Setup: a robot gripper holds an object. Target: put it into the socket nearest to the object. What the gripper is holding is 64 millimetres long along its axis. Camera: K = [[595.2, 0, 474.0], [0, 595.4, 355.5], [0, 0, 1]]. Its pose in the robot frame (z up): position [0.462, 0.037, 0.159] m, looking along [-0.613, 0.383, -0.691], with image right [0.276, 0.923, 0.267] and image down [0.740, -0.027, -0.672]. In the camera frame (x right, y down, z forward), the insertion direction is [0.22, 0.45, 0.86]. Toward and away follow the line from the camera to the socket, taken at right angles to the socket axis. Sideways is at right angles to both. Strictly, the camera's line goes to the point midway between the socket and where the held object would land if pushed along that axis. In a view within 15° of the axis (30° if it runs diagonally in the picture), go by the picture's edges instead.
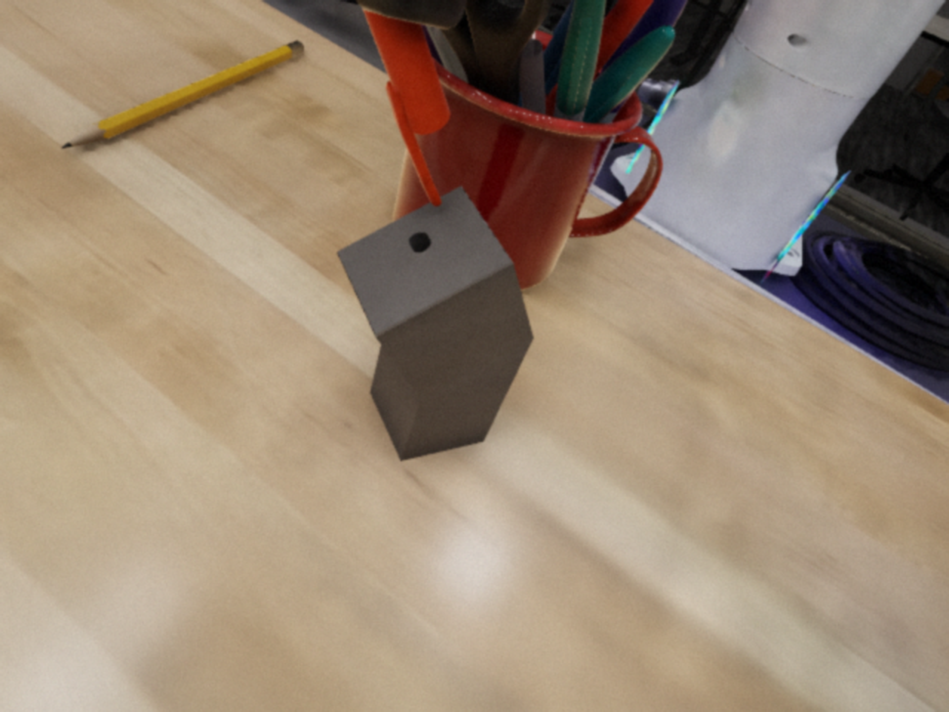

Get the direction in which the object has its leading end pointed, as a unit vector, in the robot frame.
[-0.12, 0.52, -0.84]
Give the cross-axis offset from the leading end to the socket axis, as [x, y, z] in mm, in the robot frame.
[7.8, -5.6, -4.7]
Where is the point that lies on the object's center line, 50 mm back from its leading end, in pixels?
(357, 7)
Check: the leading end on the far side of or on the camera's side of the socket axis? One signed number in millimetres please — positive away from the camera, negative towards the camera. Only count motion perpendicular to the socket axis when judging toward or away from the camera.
7.7
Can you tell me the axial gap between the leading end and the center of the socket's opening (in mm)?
1.6 mm
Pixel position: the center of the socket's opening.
(420, 242)
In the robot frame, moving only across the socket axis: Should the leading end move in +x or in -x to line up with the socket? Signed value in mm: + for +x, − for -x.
7.8
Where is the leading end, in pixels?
(436, 203)
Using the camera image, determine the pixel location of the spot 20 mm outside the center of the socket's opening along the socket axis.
(392, 184)
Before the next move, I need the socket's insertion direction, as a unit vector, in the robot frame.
[-0.14, 0.52, -0.84]
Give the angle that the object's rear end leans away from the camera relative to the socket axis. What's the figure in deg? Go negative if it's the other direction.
1.1
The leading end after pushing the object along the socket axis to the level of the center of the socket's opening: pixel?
(438, 208)
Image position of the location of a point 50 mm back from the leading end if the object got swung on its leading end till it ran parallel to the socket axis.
(359, 9)
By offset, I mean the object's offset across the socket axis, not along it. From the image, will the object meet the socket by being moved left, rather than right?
Yes
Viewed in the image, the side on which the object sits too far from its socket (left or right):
Right
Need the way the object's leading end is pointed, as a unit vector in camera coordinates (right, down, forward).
[0.22, 0.47, 0.86]
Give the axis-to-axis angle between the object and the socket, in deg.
1.1°
